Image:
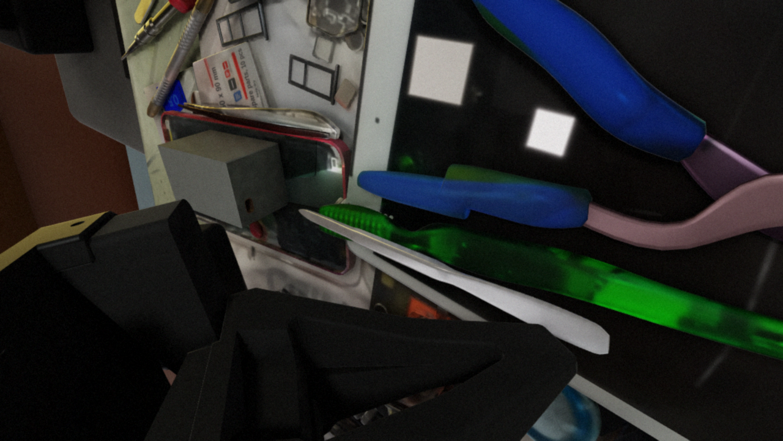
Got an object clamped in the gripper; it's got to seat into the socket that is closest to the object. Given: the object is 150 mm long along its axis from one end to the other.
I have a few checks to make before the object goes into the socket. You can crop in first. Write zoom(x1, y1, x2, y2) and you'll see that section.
zoom(200, 130, 350, 280)
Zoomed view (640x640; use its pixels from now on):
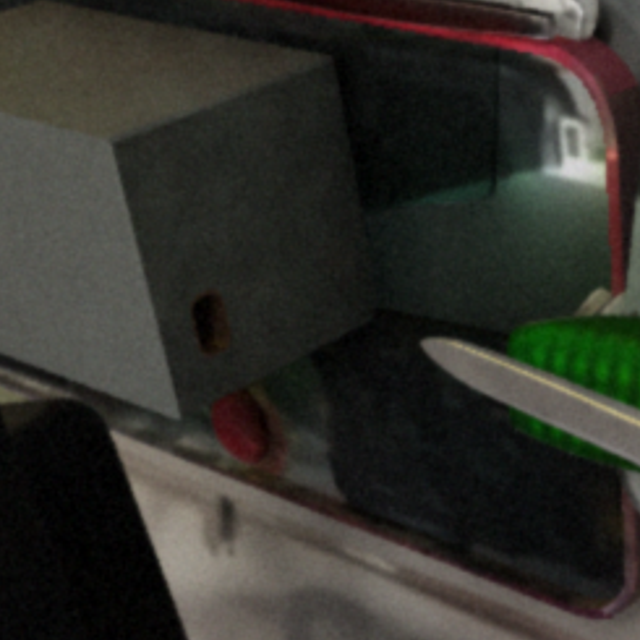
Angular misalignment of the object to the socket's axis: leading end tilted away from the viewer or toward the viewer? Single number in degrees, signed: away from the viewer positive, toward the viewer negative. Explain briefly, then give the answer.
Leading end at (422, 344)
30 mm back along its center line: (554, 400)
If it were straight, that would be at (620, 405)
The difference has a component of 53.6 px toward the viewer
At about 5.91 px/mm, that's 53.6 / 5.91 = 9.1 mm
Its tail end leans asin(9.1 / 30) = 18° that way, so its leading end points away from the viewer
Answer: +18
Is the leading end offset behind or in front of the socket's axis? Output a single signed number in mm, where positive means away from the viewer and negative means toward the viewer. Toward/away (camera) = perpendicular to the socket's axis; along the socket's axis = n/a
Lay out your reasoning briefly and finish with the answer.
Leading end at (422, 344), socket at (211, 323)
Gap along the axis ≈ 30.6 mm
Pushed straight in, it lands at (249, 290)
Its miss has a component of 25.5 px away from the viewer
Scale that way ≈ 6.47 px/mm
Offset = 25.5 / 6.47 = 3.9 mm
Answer: +3.9
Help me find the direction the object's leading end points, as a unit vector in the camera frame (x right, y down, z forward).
[-0.62, -0.21, 0.75]
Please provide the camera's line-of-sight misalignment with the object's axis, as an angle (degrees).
29
